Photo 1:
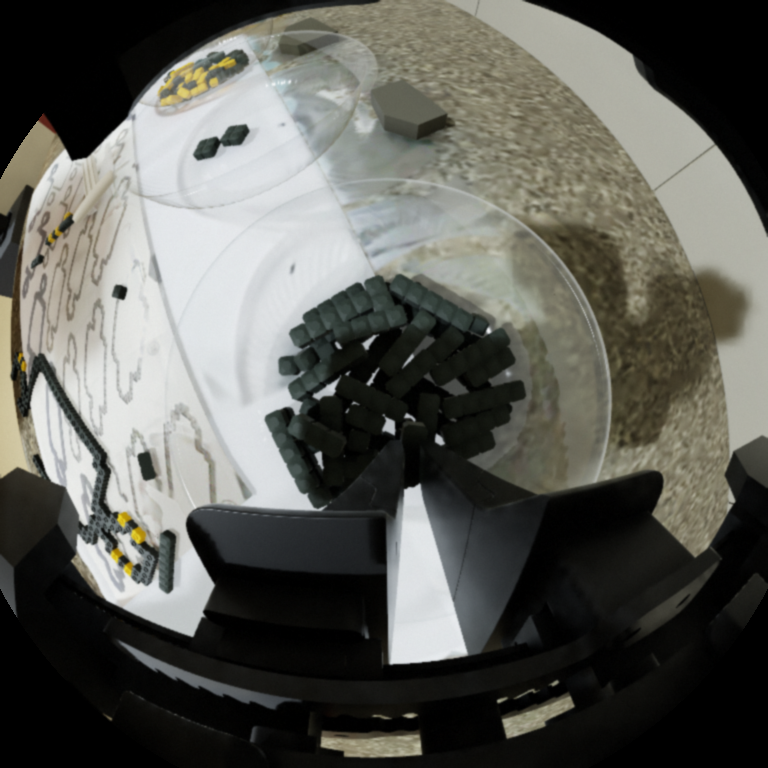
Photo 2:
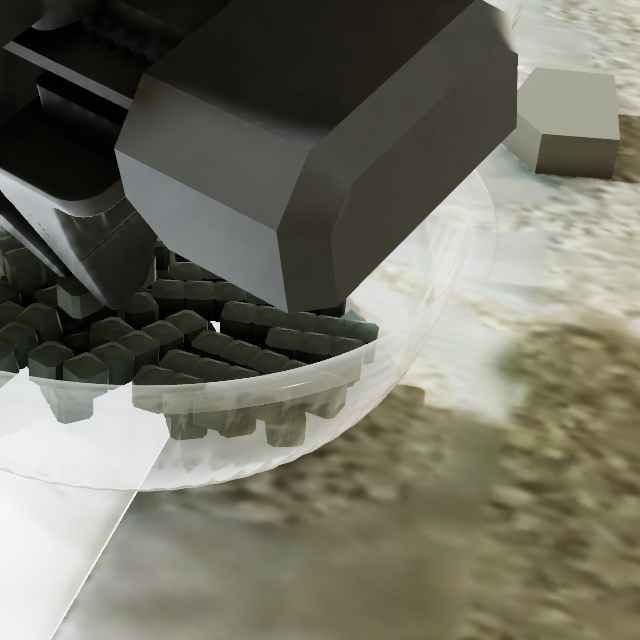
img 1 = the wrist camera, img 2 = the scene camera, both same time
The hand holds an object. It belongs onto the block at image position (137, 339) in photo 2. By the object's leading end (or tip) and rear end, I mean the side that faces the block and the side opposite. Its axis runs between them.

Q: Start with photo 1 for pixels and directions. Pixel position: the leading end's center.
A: (409, 451)
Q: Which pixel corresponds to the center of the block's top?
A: (425, 439)
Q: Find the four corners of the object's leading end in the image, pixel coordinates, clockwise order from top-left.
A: (403, 419), (425, 423), (414, 481), (393, 478)
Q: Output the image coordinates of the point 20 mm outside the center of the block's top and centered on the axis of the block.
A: (432, 449)
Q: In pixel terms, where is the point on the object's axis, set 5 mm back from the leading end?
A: (410, 455)
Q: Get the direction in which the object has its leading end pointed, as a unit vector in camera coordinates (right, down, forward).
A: [-0.03, -0.09, 1.00]
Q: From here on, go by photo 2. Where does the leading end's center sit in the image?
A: (107, 291)
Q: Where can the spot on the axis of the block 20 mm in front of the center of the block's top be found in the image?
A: (139, 266)
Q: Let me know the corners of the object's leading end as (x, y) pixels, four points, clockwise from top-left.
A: (54, 302), (137, 263), (159, 281), (76, 321)
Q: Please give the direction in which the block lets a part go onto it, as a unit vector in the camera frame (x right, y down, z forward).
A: [-0.08, 0.83, 0.55]
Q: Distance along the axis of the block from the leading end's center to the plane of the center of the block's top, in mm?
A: 10.9 mm
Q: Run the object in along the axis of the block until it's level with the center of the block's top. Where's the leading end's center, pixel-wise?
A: (107, 330)
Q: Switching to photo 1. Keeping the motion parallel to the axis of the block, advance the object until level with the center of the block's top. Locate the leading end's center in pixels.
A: (407, 446)
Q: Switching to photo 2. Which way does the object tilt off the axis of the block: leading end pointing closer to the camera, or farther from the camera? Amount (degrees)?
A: farther, 5°
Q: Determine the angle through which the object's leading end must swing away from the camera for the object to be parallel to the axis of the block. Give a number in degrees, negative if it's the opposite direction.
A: -5
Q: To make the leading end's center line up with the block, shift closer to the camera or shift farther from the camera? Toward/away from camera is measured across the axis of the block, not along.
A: closer
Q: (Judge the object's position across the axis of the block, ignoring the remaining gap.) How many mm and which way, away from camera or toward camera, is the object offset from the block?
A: 3.5 mm away from the camera.
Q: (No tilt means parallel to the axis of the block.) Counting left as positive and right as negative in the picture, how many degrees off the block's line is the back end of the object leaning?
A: 3°
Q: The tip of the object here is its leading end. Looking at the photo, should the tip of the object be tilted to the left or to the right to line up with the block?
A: To the left.
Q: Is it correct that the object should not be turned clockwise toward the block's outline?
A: Yes
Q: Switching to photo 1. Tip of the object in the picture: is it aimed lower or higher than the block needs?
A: higher
